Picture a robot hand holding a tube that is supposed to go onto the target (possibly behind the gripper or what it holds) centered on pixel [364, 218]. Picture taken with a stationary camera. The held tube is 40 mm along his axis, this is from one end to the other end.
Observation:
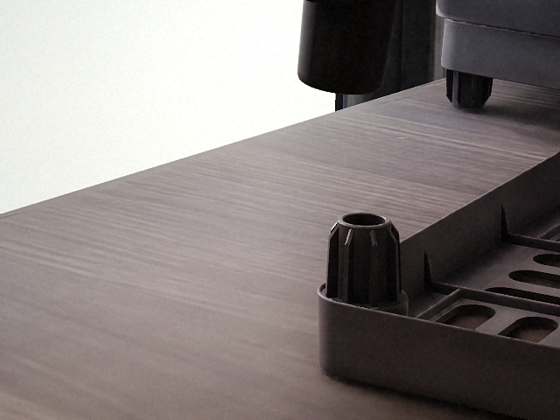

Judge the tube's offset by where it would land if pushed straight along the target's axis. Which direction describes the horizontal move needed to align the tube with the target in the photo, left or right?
Right
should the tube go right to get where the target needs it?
yes
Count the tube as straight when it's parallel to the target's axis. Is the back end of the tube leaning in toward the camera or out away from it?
toward
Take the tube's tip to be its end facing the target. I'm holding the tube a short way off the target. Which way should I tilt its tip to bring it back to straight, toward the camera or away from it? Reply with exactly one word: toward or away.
toward
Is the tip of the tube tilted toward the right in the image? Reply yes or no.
no
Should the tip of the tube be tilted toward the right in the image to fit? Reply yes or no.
yes
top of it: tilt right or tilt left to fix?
left
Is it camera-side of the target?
No.
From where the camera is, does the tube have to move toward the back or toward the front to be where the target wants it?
front
